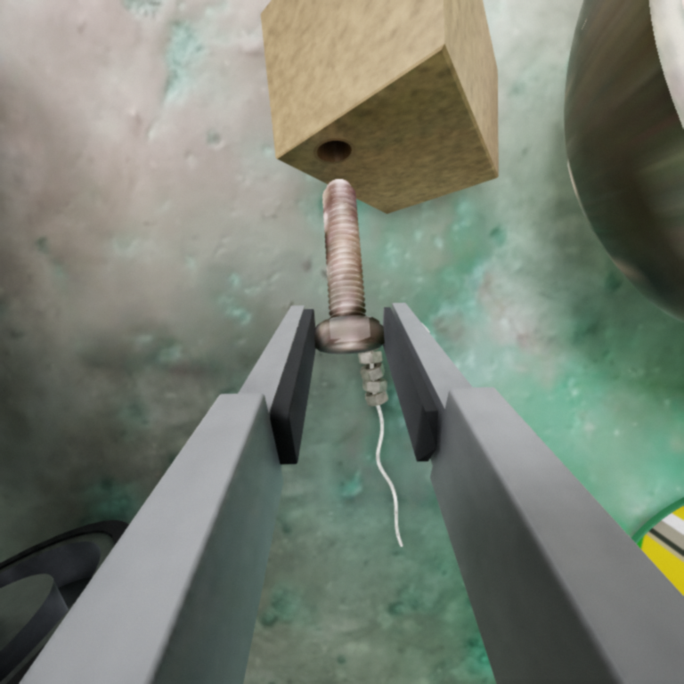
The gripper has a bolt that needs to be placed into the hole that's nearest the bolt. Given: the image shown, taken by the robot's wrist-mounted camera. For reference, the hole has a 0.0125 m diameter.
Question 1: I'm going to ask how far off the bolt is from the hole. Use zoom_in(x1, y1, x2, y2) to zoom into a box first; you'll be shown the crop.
zoom_in(210, 40, 490, 320)
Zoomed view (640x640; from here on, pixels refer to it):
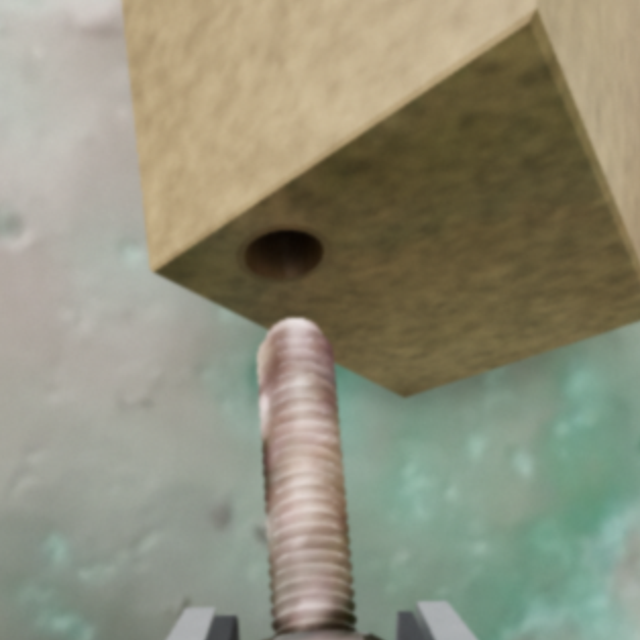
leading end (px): x=294, y=342
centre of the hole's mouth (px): x=283, y=256
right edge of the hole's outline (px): x=323, y=251
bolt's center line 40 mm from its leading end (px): x=311, y=584
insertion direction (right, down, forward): [-0.08, -0.99, -0.12]
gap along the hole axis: 14.3 mm
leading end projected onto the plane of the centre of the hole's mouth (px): x=286, y=241
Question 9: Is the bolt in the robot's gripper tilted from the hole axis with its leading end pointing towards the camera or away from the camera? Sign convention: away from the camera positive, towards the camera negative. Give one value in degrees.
20
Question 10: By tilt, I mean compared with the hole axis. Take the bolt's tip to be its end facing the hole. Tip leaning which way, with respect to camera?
Away from the camera.
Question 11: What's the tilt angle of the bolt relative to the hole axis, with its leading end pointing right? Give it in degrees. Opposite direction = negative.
0
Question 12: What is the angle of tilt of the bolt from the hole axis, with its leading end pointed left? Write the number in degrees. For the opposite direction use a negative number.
0
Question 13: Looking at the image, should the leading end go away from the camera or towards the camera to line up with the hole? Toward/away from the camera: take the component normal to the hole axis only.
away
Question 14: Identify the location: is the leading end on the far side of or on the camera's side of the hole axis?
camera's side
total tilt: 20 degrees
